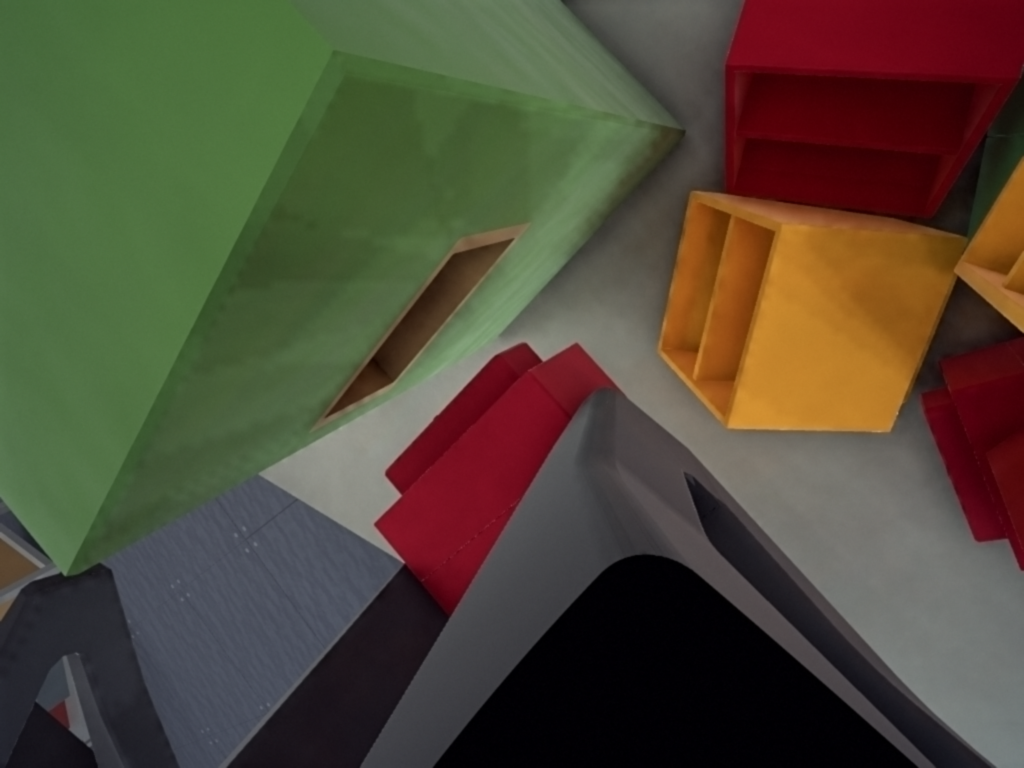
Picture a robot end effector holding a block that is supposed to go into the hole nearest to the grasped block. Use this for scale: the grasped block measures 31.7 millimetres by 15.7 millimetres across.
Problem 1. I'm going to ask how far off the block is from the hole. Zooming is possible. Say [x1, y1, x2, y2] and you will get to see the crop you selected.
[60, 200, 570, 710]
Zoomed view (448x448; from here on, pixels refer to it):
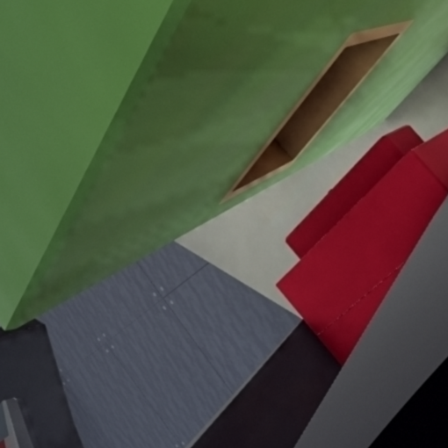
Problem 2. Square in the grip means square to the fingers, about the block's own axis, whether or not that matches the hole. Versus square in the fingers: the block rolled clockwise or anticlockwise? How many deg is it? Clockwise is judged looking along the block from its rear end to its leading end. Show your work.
Across its leading end, its midline runs from [298, 230] to [396, 127]
Square in the fingers, that would run from [292, 233] to [400, 125]
So it's rolled about 7° anticlockwise
Final answer: 7° anticlockwise
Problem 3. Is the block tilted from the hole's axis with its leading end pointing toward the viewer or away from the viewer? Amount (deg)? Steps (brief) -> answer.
If it were straight, the block would be seen about 84° from end-on
It's seen about 82° from end-on
Its rear end leans 84 - 82 = 2° toward the viewer, so its leading end points away from the viewer
Final answer: 2° away
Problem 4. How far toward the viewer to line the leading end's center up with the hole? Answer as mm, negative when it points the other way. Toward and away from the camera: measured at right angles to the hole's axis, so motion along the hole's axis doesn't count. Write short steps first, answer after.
Leading end at [343, 182], hole at [314, 114]
Gap along the axis ≈ 11.4 mm
Pushed straight in, it lands at [291, 125]
Its miss has a component of 6.4 px toward the viewer
Scale that way ≈ 1.59 px/mm
Offset = 6.4 / 1.59 = 4.0 mm
Final answer: -4.0
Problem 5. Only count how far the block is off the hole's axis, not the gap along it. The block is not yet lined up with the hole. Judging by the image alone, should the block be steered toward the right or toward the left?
Toward the right
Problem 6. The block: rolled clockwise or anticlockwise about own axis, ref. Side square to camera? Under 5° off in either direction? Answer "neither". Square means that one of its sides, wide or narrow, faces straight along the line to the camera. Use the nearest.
Anticlockwise
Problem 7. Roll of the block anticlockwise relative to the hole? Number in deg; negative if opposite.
-3
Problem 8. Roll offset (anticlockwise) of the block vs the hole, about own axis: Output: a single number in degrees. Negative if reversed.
-3
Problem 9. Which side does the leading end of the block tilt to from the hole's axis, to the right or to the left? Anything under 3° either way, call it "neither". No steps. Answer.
neither
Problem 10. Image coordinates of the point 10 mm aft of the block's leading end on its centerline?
[388, 234]
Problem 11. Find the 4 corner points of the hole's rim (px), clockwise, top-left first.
[345, 47], [400, 33], [293, 160], [231, 192]
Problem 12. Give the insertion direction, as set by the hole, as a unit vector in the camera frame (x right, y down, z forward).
[-0.67, -0.74, 0.06]
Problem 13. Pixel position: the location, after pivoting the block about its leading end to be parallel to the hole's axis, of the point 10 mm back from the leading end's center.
[389, 234]
